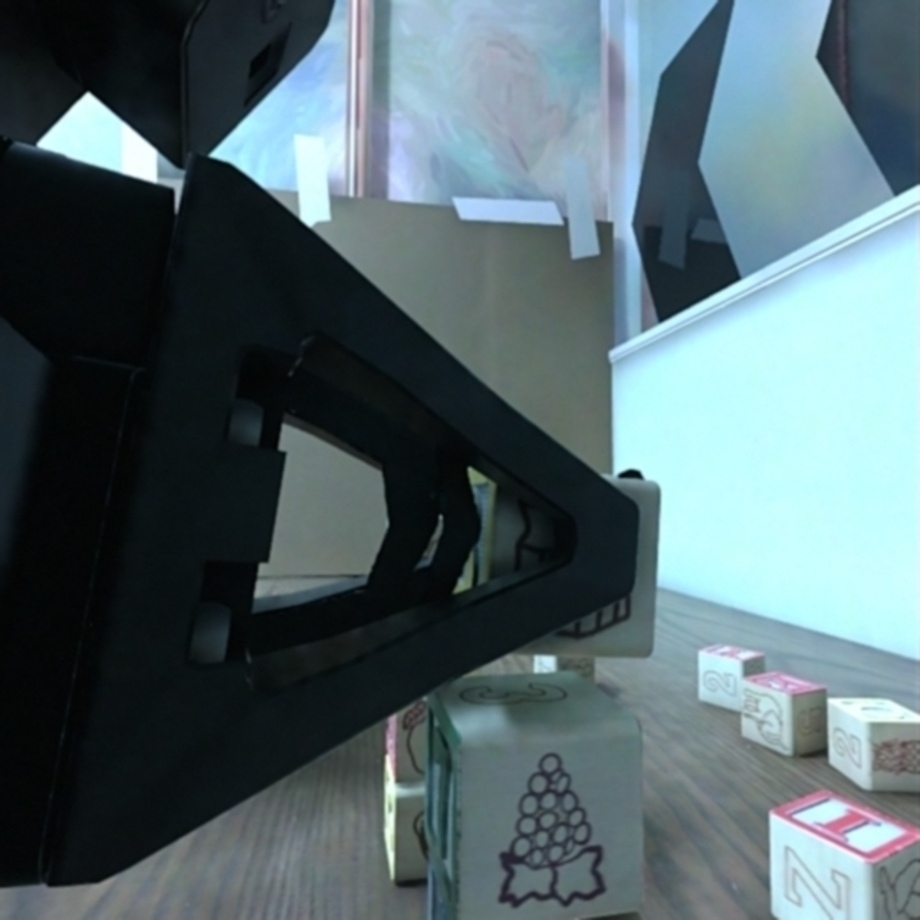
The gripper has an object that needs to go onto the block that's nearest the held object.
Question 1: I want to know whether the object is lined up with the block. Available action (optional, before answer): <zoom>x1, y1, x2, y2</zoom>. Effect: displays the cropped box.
<zoom>240, 410, 730, 900</zoom>
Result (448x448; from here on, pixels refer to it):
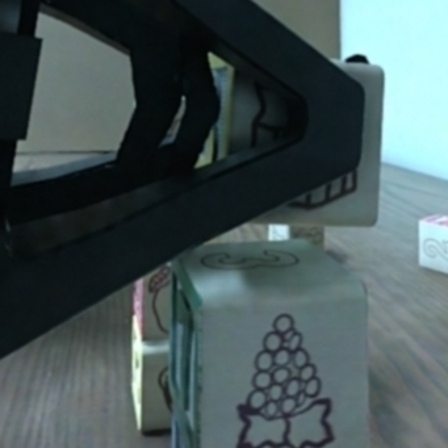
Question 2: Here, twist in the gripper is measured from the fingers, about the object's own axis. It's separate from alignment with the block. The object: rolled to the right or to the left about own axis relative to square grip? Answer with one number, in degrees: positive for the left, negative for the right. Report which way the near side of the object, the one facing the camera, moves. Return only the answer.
8.1
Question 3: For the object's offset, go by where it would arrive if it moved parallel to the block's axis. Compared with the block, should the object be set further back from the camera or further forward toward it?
Further forward
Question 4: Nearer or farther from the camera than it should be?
farther
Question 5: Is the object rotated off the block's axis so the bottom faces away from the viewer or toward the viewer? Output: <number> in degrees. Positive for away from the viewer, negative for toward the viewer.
-3.1
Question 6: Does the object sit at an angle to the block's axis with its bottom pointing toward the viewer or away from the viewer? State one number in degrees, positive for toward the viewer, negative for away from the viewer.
3.1
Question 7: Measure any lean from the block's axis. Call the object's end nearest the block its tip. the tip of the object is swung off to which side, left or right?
left
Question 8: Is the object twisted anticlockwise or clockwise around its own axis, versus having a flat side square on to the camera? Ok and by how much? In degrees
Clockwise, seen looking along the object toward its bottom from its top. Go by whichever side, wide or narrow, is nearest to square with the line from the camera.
Anticlockwise, 23.0 degrees
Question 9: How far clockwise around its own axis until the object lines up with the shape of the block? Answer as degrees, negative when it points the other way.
2.9
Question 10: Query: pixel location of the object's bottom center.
(269, 211)
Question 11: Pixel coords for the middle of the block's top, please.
(259, 260)
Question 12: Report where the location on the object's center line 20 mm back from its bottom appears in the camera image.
(276, 109)
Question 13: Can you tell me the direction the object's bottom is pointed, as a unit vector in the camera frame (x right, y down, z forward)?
[-0.08, 0.99, -0.10]
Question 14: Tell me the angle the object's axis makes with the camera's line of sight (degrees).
80.1 degrees
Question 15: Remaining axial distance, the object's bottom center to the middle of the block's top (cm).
0.93 cm
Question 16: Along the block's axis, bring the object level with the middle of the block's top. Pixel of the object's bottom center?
(269, 258)
